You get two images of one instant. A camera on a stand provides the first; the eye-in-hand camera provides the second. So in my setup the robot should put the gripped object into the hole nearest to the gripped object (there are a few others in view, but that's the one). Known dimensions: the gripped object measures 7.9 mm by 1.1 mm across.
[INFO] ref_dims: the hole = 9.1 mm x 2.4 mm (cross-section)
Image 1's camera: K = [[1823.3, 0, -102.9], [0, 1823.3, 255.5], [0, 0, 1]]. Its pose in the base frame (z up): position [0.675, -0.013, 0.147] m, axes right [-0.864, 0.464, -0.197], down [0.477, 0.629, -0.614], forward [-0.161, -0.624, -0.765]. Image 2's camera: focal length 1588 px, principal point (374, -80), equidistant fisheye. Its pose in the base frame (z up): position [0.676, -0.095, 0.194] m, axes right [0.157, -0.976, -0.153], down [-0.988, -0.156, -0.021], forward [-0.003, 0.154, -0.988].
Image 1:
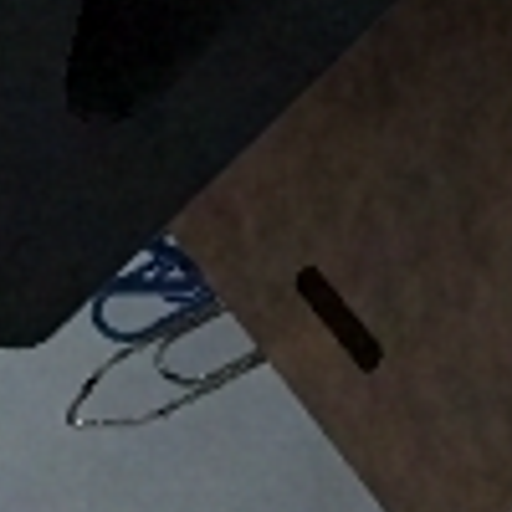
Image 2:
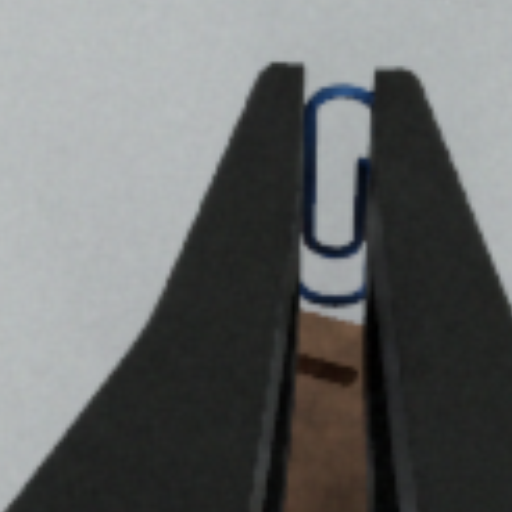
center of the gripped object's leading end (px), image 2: (331, 305)
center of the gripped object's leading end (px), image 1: (189, 262)
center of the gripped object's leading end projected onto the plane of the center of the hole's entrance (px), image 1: (340, 255)
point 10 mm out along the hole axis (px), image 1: (231, 325)
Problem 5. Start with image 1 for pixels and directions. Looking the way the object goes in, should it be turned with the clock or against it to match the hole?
With it
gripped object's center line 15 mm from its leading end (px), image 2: (334, 196)
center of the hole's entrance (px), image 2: (312, 367)
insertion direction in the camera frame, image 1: [0.82, -0.03, 0.57]
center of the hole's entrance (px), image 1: (338, 317)
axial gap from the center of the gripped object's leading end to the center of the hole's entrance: 13.9 mm
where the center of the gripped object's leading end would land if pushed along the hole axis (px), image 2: (327, 398)
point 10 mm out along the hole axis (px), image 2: (314, 300)
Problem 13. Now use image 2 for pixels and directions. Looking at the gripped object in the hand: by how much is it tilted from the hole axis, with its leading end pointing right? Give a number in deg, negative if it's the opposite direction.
0
